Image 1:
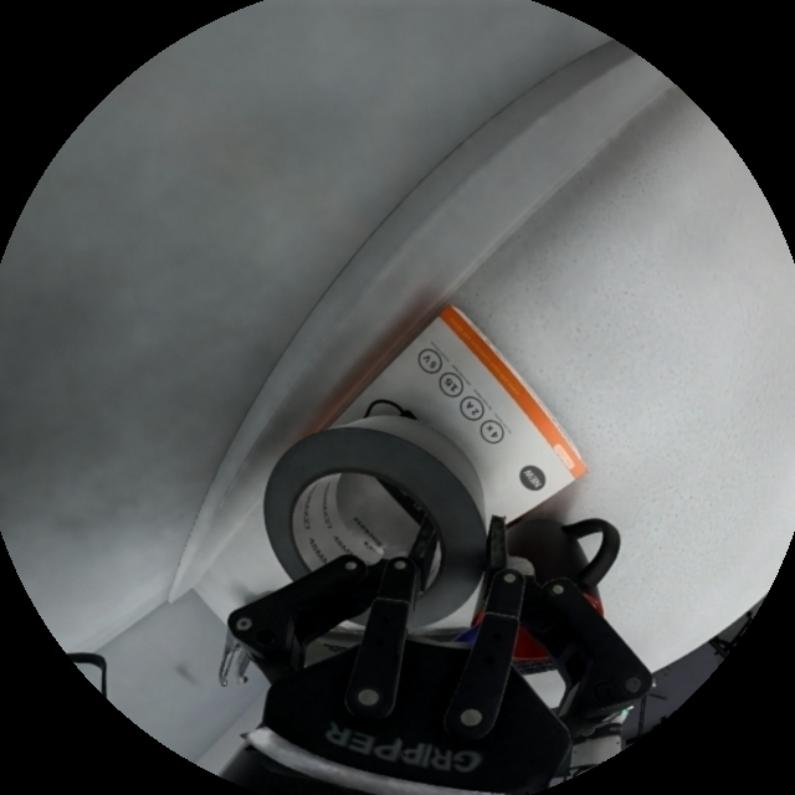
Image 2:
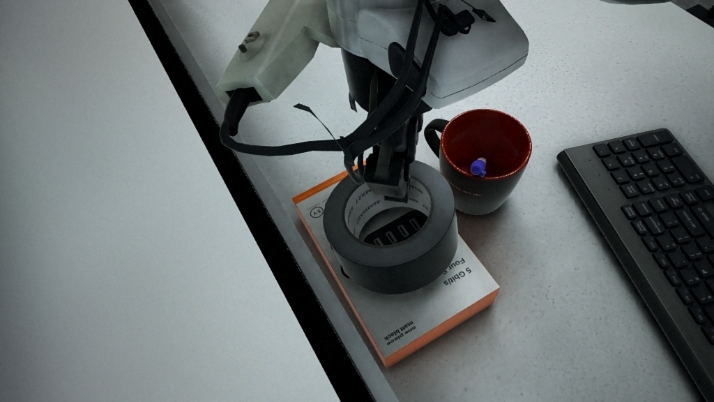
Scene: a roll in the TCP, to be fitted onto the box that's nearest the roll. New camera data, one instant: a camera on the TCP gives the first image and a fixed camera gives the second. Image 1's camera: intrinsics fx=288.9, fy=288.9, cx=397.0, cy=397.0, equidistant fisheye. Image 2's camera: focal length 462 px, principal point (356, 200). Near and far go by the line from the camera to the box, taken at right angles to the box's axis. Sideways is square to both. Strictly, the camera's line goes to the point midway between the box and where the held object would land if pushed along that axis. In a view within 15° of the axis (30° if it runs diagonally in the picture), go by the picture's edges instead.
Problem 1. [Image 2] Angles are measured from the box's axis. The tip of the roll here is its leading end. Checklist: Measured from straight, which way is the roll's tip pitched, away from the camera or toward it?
The tip is pitched 7° toward the camera.

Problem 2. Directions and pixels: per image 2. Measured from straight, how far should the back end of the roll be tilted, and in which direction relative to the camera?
7°, toward the camera

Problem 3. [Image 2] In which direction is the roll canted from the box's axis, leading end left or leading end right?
right

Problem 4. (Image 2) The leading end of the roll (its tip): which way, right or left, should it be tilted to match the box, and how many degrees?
Left, 8°

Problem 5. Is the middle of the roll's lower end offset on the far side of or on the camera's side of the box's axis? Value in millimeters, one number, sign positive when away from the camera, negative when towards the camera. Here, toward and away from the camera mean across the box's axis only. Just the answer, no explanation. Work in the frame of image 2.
-7.2

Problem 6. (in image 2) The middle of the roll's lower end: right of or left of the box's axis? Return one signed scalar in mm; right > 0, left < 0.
8.1

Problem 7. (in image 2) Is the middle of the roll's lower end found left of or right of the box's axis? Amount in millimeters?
right, 8.1 mm
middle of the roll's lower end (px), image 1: (390, 506)
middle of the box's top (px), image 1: (405, 484)
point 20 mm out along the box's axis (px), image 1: (394, 499)
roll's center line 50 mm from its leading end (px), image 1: (360, 546)
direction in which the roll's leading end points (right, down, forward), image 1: [0.26, -0.05, 0.96]
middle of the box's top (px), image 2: (388, 239)
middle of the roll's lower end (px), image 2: (396, 238)
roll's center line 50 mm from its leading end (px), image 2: (386, 208)
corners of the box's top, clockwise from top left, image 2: (291, 197), (391, 146), (501, 287), (384, 359)
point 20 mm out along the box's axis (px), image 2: (387, 230)
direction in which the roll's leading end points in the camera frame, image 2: [0.23, 0.60, 0.77]
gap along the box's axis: 14.7 mm
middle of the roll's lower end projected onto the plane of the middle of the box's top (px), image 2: (396, 245)
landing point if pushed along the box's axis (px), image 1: (398, 495)
